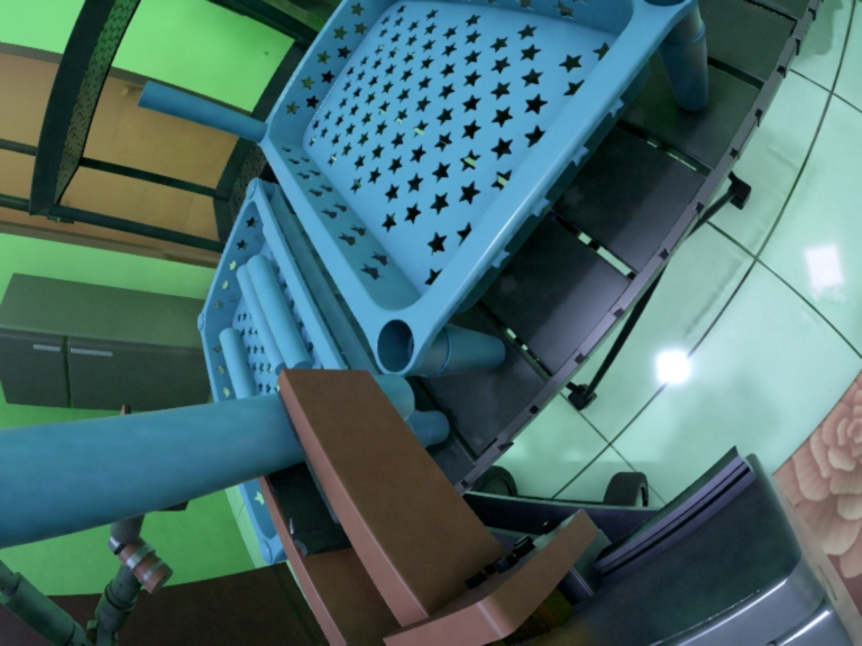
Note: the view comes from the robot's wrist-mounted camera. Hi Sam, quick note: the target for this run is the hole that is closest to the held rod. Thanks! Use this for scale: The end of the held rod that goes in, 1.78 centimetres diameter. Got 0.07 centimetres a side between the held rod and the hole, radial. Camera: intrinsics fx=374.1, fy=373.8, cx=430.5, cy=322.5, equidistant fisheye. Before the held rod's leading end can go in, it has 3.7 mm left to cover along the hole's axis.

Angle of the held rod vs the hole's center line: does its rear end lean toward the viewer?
Yes
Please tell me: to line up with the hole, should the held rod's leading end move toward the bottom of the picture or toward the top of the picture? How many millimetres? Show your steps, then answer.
Leading end at (395, 397), hole at (394, 345)
Gap along the axis ≈ 3.7 mm
Pushed straight in, it lands at (403, 397)
Its miss has a component of 51.4 px toward the bottom of the picture
Scale that way ≈ 2.77 px/mm
Offset = 51.4 / 2.77 = 18.6 mm
Answer: Up, 18.6 mm
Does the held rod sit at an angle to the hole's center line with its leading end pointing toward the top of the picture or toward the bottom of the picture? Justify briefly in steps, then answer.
Leading end at (395, 397)
50 mm back along its center line: (274, 431)
If it were straight, that would be at (261, 402)
The difference has a component of 25.9 px toward the bottom of the picture
At about 3.81 px/mm, that's 25.9 / 3.81 = 6.8 mm
Its rear end leans asin(6.8 / 50) = 8° that way, so its leading end points toward the top of the picture
Answer: Up
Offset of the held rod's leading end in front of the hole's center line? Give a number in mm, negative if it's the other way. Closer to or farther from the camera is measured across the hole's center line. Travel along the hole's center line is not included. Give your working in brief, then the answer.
Leading end at (395, 397), hole at (394, 345)
Gap along the axis ≈ 3.7 mm
Pushed straight in, it lands at (403, 397)
Its miss has a component of 9.3 px toward the viewer
Scale that way ≈ 1.95 px/mm
Offset = 9.3 / 1.95 = 4.8 mm
Answer: 4.8
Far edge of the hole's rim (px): (376, 346)
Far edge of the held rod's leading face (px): (376, 396)
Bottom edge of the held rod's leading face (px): (397, 422)
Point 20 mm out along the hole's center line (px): (350, 342)
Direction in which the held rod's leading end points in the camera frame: [0.54, -0.03, 0.84]
